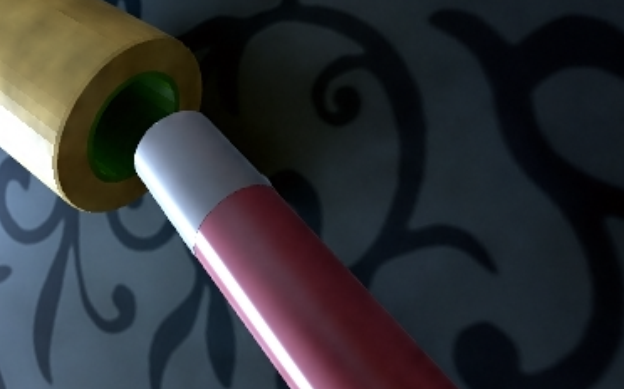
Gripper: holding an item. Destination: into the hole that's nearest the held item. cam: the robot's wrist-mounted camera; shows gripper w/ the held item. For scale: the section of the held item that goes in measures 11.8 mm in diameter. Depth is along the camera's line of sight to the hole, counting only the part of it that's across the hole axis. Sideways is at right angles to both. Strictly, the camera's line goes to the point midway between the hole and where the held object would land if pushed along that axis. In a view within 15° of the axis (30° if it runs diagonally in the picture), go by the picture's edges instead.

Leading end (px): [170, 143]
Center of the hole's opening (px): [135, 127]
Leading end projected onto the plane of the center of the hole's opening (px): [118, 108]
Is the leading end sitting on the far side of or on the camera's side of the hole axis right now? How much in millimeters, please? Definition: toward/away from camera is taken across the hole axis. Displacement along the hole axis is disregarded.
5.6 mm to the camera's side
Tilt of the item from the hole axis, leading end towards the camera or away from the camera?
Away
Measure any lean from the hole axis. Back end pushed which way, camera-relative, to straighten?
Away from the camera.
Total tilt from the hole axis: 15 degrees
